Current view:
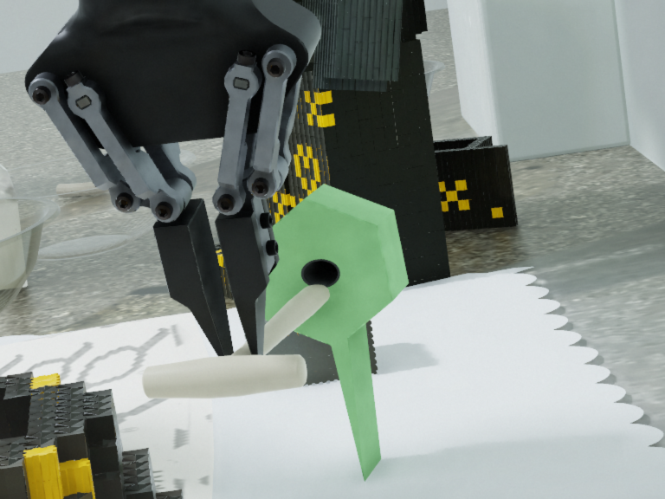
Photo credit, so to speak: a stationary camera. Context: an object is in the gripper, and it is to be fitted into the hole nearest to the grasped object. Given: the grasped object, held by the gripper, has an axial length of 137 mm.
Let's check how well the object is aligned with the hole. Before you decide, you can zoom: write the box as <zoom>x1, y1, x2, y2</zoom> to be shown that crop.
<zoom>260, 220, 360, 320</zoom>
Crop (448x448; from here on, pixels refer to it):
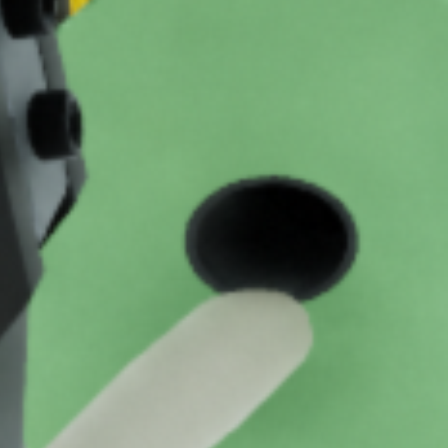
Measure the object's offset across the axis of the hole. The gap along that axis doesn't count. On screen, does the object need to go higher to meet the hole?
Yes
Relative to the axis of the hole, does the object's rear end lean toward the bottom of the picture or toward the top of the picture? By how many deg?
Up, 1°
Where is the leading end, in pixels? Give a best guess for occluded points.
[263, 322]
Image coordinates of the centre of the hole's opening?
[271, 241]
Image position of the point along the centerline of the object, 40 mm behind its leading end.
[147, 429]
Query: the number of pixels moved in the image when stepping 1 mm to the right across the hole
11.3
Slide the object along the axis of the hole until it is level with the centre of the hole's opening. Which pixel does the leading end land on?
[280, 305]
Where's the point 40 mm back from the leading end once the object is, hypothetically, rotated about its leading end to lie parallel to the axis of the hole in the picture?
[146, 435]
